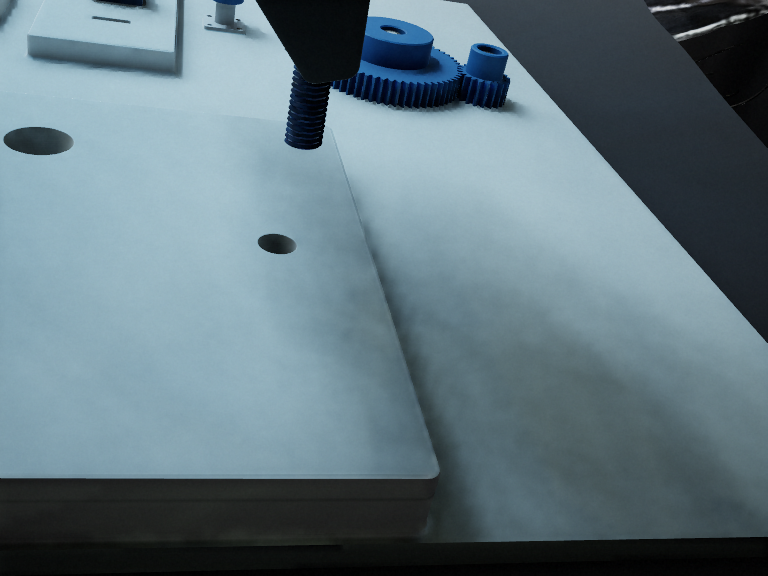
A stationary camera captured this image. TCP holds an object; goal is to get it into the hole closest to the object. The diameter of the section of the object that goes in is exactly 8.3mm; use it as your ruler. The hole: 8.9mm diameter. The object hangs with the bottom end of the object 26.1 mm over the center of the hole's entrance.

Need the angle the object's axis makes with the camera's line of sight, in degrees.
66

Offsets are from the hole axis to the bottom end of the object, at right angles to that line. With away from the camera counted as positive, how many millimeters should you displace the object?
-0.7 mm

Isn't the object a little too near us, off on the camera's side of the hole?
No

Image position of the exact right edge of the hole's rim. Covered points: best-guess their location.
(296, 246)

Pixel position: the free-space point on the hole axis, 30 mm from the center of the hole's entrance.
(294, 125)

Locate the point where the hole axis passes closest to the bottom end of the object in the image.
(291, 141)

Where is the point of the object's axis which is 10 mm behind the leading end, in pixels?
(309, 99)

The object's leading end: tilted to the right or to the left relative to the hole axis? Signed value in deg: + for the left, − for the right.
-1

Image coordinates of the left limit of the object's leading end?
(284, 139)

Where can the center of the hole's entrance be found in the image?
(277, 243)

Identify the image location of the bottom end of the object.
(303, 142)

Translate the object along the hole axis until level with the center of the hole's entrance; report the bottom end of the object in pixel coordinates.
(288, 243)

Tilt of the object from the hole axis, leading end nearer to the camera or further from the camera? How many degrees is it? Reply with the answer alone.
0°

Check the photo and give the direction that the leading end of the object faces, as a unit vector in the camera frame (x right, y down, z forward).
[-0.18, 0.83, 0.53]

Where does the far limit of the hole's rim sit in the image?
(278, 234)

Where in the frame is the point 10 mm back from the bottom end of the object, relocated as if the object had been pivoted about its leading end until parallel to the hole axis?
(309, 99)

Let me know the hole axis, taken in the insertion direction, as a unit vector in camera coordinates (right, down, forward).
[-0.19, 0.83, 0.53]
